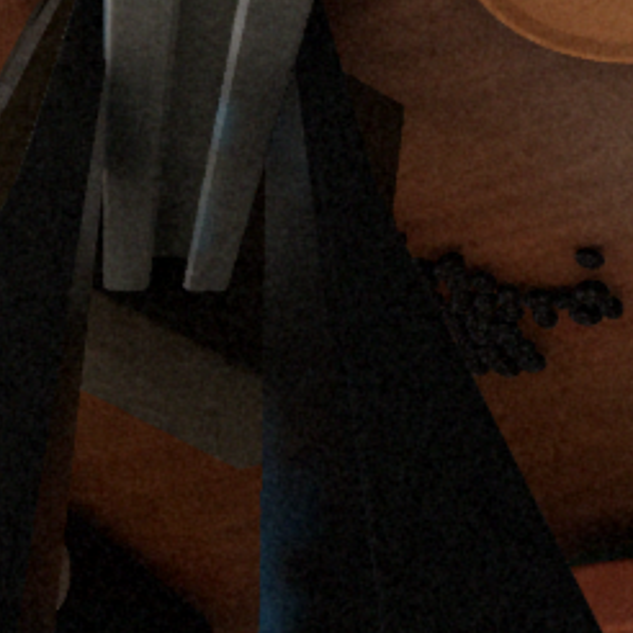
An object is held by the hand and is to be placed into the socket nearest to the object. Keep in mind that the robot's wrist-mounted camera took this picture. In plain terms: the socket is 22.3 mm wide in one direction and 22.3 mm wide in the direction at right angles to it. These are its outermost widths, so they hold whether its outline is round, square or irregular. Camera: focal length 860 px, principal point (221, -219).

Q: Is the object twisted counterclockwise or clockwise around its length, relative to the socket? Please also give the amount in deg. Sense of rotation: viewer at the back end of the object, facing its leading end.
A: 17° counterclockwise
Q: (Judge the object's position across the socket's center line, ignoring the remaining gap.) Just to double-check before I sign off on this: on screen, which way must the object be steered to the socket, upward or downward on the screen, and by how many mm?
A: Upward, 4.2 mm
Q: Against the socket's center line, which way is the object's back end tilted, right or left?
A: left
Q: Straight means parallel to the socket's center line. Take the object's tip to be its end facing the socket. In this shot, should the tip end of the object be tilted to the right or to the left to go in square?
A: It should be tilted to the left.
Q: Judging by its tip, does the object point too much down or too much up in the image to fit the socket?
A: down
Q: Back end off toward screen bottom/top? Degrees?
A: Toward screen top, 2°
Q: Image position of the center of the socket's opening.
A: (165, 211)
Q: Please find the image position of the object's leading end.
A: (167, 223)
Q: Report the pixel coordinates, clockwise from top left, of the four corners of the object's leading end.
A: (111, 162), (226, 164), (229, 291), (102, 290)
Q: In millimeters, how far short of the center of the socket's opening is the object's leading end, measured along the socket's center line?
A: 6.0 mm
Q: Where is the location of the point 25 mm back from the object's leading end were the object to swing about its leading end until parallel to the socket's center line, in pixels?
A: (232, 175)
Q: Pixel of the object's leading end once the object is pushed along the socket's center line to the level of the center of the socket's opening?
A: (154, 233)
